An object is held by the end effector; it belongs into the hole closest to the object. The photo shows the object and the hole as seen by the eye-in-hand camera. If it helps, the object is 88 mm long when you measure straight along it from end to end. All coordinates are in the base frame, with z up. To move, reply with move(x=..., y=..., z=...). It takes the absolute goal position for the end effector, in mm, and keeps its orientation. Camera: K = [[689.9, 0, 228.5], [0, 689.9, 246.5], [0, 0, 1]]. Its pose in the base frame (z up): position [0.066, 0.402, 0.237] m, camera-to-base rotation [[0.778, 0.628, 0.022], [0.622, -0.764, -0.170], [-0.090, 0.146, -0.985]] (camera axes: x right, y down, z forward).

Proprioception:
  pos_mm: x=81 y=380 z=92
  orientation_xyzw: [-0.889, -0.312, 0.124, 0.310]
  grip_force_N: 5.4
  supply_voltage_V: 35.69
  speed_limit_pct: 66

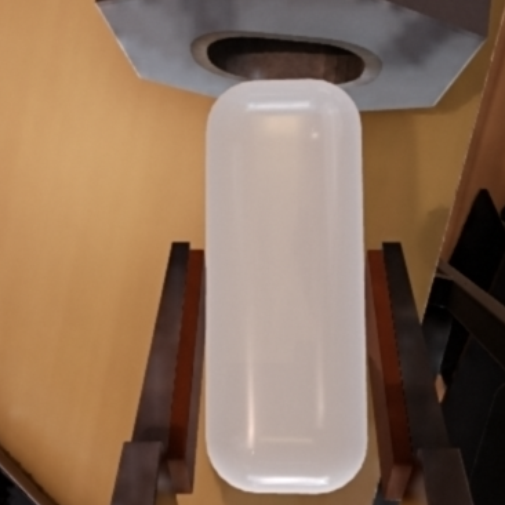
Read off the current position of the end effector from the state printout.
x=81 y=380 z=92

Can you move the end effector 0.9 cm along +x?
move(x=90, y=380, z=92)
